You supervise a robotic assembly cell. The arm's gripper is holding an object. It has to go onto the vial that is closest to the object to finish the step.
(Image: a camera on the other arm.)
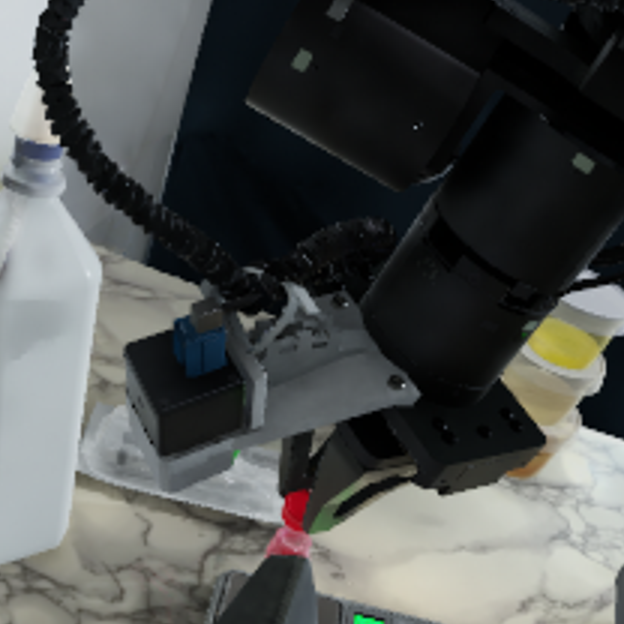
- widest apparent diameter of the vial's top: 37 px
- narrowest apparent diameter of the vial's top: 24 px
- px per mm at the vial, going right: 2.4
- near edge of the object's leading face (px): [293, 530]
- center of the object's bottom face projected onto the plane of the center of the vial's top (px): [295, 523]
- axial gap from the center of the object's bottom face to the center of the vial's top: 3.7 mm
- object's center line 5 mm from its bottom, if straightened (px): [300, 509]
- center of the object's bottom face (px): [297, 517]
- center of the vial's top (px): [293, 537]
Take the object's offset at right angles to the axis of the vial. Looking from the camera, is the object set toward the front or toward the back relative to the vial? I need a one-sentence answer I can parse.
It is set toward the back.
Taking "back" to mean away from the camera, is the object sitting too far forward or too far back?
too far back
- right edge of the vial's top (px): [311, 543]
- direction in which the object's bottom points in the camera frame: [-0.46, 0.75, 0.48]
